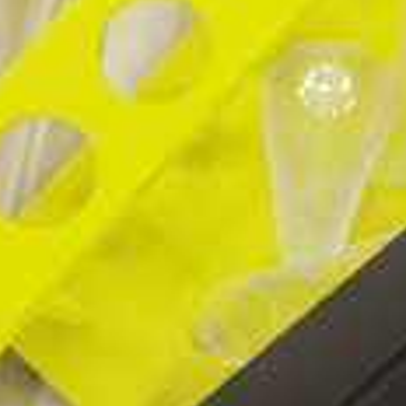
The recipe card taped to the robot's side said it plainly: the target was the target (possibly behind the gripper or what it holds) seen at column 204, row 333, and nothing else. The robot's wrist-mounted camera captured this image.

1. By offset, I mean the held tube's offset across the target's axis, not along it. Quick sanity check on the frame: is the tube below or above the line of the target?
Above
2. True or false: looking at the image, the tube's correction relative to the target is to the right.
False
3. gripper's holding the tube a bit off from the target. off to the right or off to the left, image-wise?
to the right
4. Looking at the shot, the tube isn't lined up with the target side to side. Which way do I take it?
Left
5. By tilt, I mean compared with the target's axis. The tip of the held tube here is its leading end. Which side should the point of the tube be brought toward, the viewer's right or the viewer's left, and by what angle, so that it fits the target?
The viewer's right, 23°
